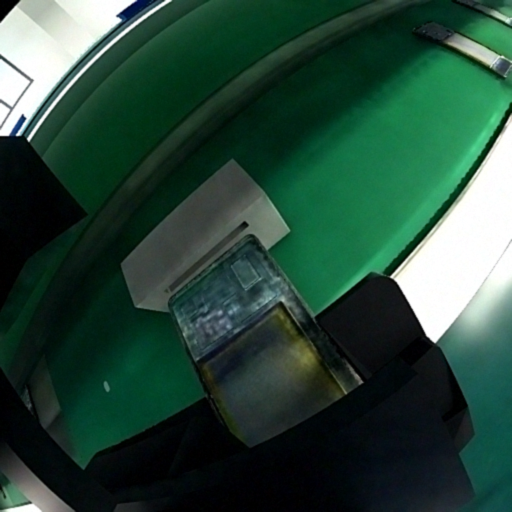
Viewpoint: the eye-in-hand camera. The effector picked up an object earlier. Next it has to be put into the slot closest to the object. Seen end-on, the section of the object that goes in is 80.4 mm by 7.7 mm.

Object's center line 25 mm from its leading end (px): [223, 297]
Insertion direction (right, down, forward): [-0.53, -0.73, 0.43]
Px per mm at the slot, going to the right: 1.4

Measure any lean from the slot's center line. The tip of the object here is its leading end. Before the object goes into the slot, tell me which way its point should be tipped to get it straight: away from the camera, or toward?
Toward

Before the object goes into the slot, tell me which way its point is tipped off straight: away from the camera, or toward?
Away
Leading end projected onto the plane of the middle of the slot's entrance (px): [202, 258]
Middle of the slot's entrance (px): [204, 259]
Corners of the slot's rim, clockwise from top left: [163, 291], [244, 220], [249, 225], [170, 293]
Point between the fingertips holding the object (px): [265, 370]
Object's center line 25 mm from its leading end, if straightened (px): [225, 297]
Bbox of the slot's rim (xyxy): [163, 220, 249, 293]

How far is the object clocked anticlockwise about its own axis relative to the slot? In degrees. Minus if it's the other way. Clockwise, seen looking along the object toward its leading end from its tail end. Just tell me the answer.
-2

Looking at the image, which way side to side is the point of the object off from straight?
Right
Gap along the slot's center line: 9.9 mm
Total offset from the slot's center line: 2.3 mm
